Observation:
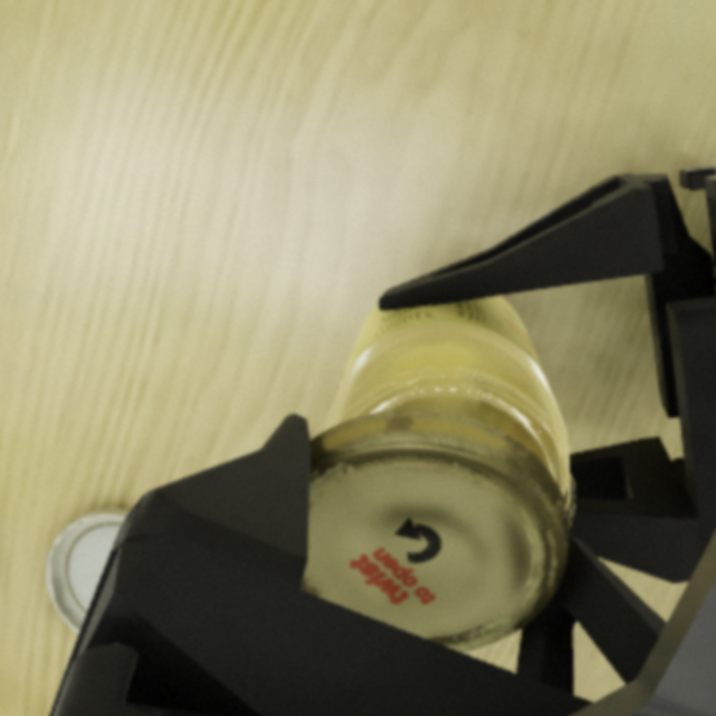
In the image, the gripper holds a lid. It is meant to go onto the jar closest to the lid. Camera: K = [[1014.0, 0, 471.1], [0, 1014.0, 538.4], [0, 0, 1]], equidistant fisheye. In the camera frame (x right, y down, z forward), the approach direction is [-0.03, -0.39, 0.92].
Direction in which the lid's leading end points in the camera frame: [0.01, -0.68, 0.74]
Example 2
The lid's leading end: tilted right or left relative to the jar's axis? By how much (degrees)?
Right, 2°
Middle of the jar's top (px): (445, 507)
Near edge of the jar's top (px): (448, 382)
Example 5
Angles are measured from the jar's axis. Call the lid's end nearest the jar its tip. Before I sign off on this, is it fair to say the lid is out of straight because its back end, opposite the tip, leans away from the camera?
Yes
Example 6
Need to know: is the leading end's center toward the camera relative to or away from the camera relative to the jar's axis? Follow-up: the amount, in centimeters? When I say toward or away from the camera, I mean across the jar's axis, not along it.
0.0 cm
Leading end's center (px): (418, 530)
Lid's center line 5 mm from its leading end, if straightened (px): (417, 540)
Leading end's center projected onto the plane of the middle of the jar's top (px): (419, 506)
